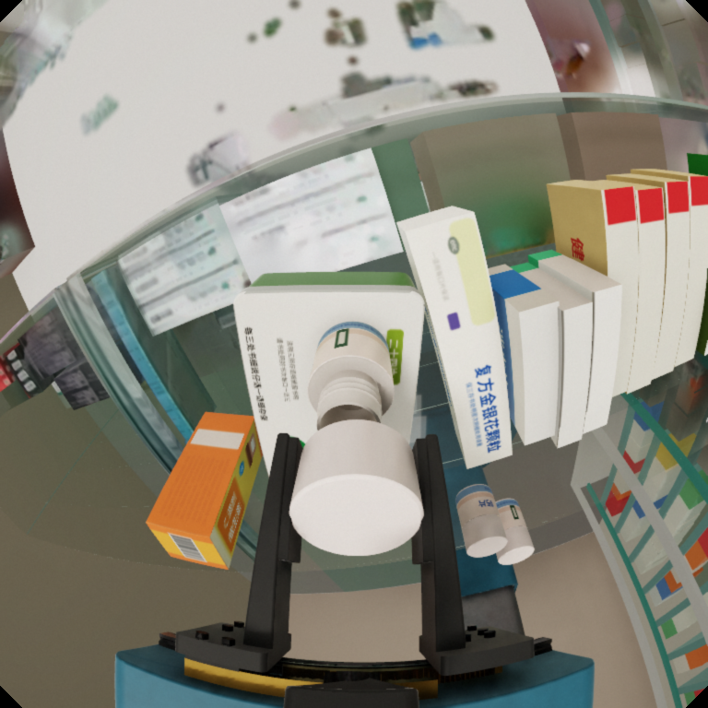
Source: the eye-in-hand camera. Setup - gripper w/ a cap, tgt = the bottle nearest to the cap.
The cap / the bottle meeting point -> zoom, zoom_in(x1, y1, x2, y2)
zoom_in(250, 360, 470, 580)
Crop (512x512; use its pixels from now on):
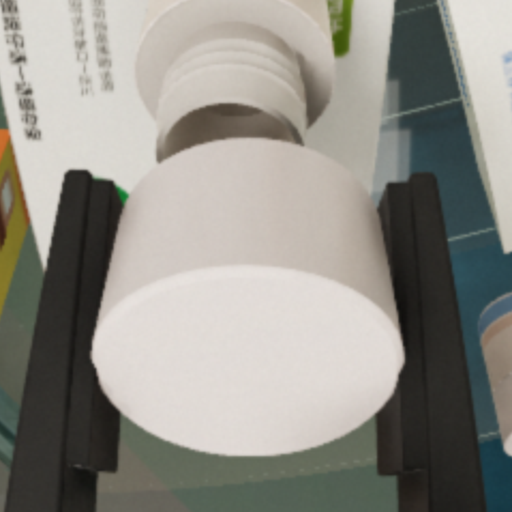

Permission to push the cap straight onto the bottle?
Not yet. Swing the cap's rear end 5 deg farther from the camera, pivoting on its leading end. Shift the cap 3.8 mm left. Then push it straight on.
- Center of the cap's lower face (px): (249, 243)
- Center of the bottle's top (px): (229, 156)
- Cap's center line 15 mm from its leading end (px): (248, 314)
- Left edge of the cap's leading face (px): (119, 236)
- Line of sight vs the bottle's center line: 41 deg
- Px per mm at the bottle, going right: 5.8
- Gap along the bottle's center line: 20.2 mm
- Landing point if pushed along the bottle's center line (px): (251, 157)
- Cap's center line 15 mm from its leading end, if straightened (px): (248, 320)
